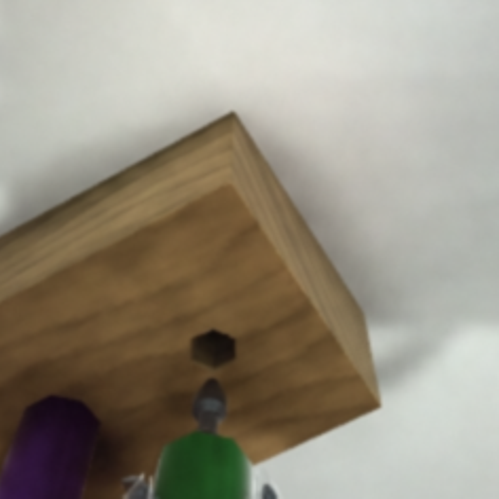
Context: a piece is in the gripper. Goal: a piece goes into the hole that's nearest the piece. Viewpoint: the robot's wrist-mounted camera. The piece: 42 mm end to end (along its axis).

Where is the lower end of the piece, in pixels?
(212, 381)
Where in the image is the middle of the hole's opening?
(213, 350)
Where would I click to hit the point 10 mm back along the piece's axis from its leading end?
(207, 432)
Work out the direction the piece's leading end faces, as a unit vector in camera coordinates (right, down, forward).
[-0.03, -0.43, 0.90]
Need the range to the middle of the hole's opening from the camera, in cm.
13.0 cm
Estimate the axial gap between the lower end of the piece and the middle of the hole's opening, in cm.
0.41
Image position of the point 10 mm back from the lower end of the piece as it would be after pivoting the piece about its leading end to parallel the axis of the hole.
(209, 432)
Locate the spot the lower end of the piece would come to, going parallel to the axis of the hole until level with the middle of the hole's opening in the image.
(213, 363)
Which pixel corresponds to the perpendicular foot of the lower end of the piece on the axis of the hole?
(212, 368)
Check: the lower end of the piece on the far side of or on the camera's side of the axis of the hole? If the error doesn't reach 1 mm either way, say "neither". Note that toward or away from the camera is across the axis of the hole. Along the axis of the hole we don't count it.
far side
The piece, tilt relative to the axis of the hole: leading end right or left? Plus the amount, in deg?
1° right
